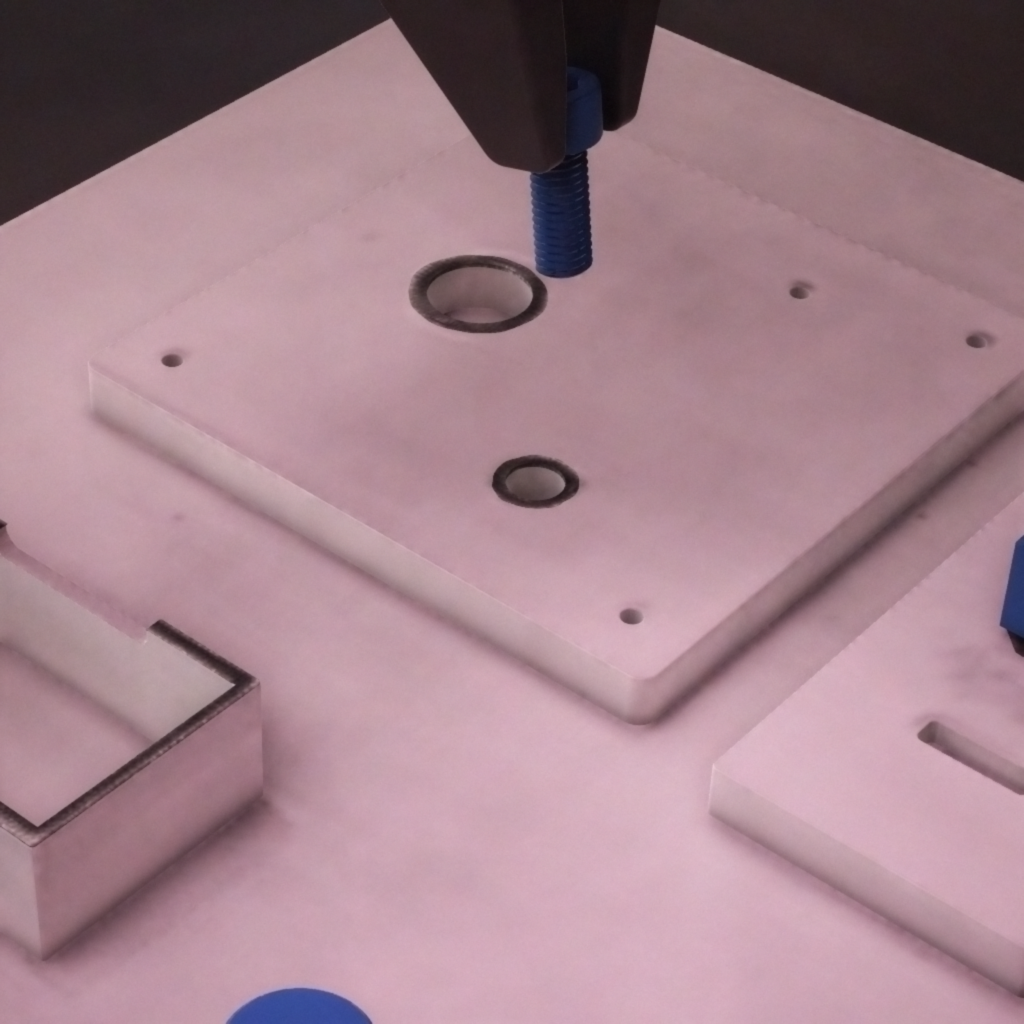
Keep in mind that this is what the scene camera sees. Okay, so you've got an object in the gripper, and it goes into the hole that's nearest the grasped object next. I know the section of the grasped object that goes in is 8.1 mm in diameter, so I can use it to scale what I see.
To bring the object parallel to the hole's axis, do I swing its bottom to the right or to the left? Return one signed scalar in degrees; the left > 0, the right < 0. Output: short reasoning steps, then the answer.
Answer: Bottom at (564, 265)
10 mm back along its center line: (560, 202)
If it were straight, that would be at (567, 206)
The difference has a component of 7.4 px to the left
At about 7.17 px/mm, that's 7.4 / 7.17 = 1.0 mm
Its top leans asin(1.0 / 10) = 6° that way, so its bottom points to the right
Answer: 6

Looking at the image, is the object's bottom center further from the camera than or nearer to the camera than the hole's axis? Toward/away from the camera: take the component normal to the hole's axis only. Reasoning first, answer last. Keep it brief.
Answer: Bottom at (564, 265), hole at (535, 481)
Gap along the axis ≈ 34.2 mm
Pushed straight in, it lands at (552, 457)
Its miss has a component of 25.2 px further from the camera
Scale that way ≈ 4.13 px/mm
Offset = 25.2 / 4.13 = 6.1 mm
Answer: Further

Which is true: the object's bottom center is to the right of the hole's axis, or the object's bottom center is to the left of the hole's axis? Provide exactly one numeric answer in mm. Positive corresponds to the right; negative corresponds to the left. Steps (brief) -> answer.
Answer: Bottom at (564, 265), hole at (535, 481)
Gap along the axis ≈ 34.2 mm
Pushed straight in, it lands at (552, 457)
Its miss has a component of 15.9 px to the right
Scale that way ≈ 6.74 px/mm
Offset = 15.9 / 6.74 = 2.4 mm
Answer: 2.4

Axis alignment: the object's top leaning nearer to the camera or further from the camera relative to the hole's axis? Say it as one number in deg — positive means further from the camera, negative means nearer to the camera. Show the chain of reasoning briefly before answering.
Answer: Bottom at (564, 265)
10 mm back along its center line: (560, 202)
If it were straight, that would be at (567, 206)
The difference has a component of 3.6 px further from the camera
At about 3.86 px/mm, that's 3.6 / 3.86 = 0.9 mm
Its top leans asin(0.9 / 10) = 5° that way, so its bottom points nearer to the camera
Answer: 5

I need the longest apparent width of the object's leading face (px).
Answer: 57 px

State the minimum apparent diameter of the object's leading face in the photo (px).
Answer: 27 px

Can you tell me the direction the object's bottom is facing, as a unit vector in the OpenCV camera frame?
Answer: [0.06, 0.84, 0.55]

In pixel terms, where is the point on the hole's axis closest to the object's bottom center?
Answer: (546, 289)
